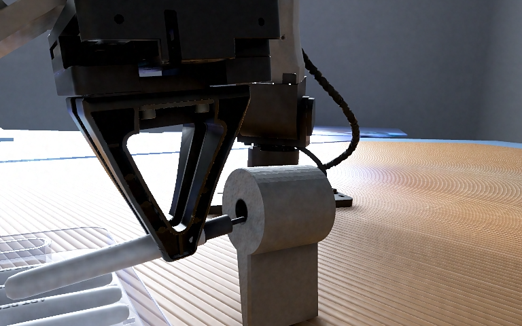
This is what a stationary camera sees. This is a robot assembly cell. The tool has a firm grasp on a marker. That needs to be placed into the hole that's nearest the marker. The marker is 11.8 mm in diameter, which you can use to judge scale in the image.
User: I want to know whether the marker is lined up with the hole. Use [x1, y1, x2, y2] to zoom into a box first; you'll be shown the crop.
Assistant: [190, 160, 290, 260]
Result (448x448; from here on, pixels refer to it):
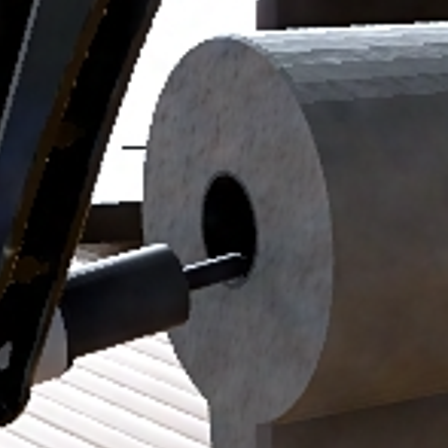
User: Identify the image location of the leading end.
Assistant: (245, 262)
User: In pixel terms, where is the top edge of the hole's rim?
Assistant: (222, 174)
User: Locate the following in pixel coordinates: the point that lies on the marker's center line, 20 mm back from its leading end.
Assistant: (82, 311)
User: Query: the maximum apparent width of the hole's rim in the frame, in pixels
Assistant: 109 px
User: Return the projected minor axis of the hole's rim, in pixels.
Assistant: 52 px
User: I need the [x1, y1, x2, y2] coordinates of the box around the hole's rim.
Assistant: [202, 174, 255, 283]
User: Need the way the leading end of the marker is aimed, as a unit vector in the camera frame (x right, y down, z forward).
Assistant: [0.84, -0.19, 0.50]
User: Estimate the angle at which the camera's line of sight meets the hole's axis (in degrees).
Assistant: 61 degrees
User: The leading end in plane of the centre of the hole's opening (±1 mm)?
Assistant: Yes
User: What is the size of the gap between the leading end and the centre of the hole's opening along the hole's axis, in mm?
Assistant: 0.6 mm
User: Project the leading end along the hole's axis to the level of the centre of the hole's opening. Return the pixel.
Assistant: (250, 261)
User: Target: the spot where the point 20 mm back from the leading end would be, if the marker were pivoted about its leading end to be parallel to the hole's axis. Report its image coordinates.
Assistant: (82, 283)
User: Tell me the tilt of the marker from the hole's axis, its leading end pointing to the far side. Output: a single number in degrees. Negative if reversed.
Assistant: -3
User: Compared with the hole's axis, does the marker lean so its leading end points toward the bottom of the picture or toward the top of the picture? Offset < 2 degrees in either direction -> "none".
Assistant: Up
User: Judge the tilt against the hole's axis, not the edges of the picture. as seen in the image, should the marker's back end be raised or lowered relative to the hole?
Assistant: it should be raised.
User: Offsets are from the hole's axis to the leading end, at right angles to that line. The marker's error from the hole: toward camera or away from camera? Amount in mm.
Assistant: Toward camera, 4.1 mm.
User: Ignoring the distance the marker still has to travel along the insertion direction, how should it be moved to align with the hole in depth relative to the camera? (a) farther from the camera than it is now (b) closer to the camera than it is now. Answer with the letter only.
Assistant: a
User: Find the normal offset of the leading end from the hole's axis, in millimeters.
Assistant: 5.7 mm
